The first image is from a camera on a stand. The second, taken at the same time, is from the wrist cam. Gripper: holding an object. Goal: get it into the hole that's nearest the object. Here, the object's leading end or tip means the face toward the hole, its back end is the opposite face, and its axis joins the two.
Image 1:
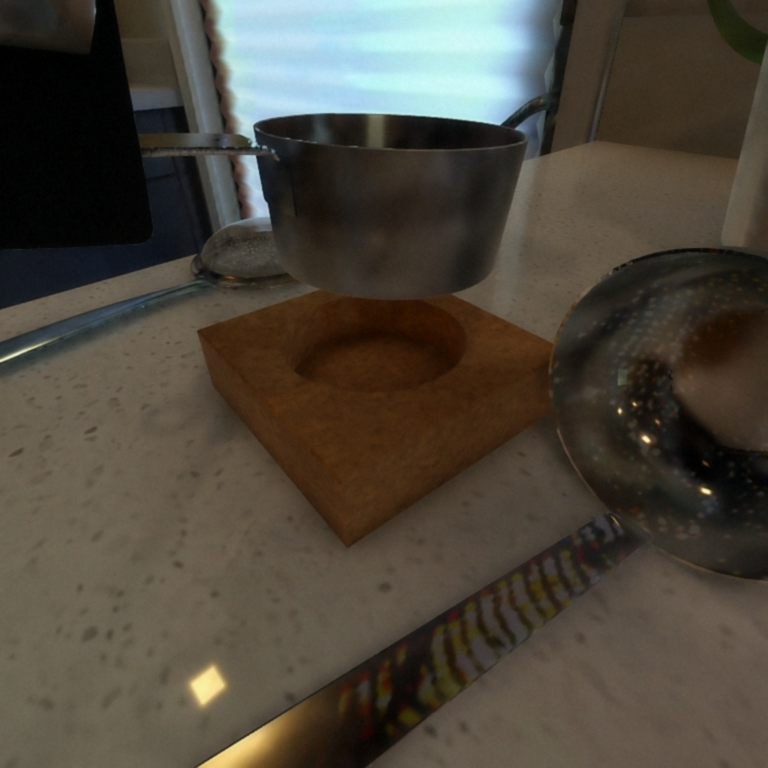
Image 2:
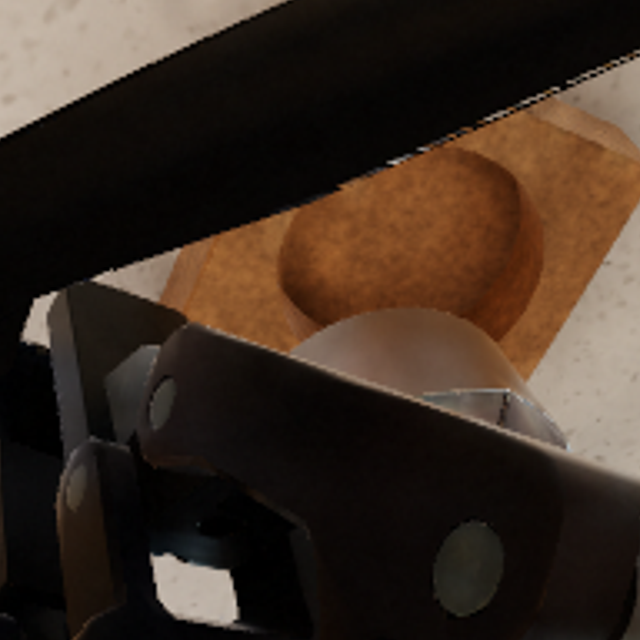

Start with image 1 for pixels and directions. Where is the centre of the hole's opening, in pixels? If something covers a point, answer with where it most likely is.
(373, 336)

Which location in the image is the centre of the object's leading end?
(386, 257)

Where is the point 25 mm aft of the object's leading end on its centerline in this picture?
(390, 141)

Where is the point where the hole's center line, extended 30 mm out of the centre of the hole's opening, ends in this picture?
(370, 241)

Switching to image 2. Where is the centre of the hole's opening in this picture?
(413, 270)

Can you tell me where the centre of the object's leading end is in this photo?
(381, 418)

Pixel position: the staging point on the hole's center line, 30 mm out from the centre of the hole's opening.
(449, 355)

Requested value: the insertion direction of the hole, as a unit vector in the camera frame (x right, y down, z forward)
[-0.18, -0.56, 0.81]

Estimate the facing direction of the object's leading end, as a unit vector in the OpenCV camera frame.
[-0.23, -0.58, 0.78]

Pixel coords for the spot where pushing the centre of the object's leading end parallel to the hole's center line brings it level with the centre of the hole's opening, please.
(351, 322)

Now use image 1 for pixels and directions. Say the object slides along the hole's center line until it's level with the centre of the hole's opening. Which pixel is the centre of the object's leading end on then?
(387, 366)

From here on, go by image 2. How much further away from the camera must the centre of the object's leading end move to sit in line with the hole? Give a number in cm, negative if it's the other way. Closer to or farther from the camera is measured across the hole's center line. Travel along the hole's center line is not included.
-0.7

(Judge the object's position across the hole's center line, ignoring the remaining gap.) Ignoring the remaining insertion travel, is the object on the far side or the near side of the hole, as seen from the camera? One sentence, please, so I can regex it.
It is on the far side.

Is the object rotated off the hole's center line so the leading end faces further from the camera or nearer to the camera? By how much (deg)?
Nearer, 2°

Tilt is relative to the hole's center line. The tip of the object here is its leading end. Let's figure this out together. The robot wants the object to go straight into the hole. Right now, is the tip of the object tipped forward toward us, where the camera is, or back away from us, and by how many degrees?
Forward toward us, 2 degrees.
